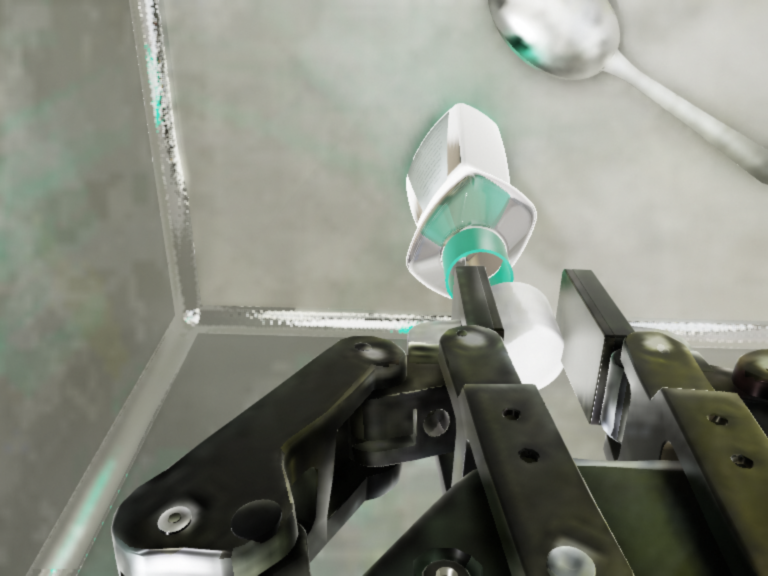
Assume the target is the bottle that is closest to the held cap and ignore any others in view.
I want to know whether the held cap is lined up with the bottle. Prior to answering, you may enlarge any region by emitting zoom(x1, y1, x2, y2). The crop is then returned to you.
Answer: zoom(390, 180, 560, 350)
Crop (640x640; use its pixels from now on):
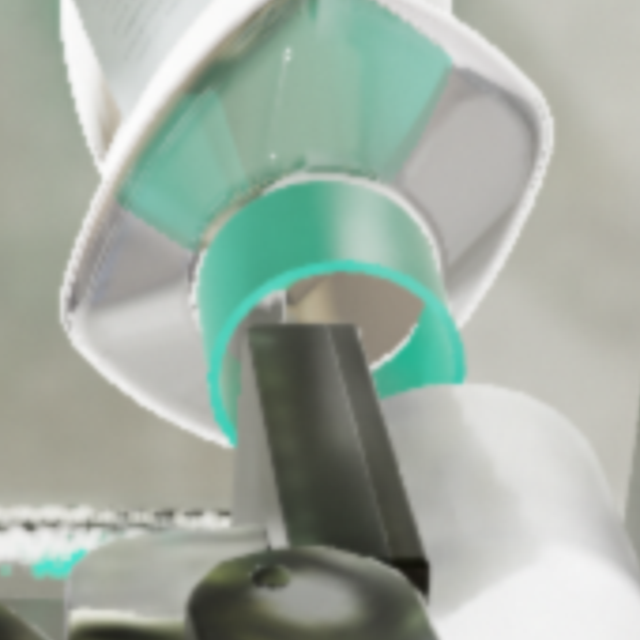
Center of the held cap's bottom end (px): (440, 519)
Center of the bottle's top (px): (336, 376)
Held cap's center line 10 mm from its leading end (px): (467, 606)
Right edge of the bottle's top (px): (464, 344)
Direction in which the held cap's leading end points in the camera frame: [-0.03, -0.55, 0.83]
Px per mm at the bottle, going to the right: 12.9
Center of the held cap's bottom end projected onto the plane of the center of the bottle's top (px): (402, 380)
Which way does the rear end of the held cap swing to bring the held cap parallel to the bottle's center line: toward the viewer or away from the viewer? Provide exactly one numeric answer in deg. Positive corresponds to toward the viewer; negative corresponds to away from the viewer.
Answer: +5
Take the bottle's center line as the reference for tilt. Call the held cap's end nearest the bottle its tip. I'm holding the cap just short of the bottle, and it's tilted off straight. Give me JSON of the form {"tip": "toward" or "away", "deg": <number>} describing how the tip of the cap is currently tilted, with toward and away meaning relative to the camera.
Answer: {"tip": "toward", "deg": 5}
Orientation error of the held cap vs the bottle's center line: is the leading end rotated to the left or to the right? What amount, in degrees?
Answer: Left, 1°
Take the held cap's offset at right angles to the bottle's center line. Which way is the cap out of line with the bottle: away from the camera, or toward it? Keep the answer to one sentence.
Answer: It is out of line away from the camera.
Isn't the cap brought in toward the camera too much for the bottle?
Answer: No
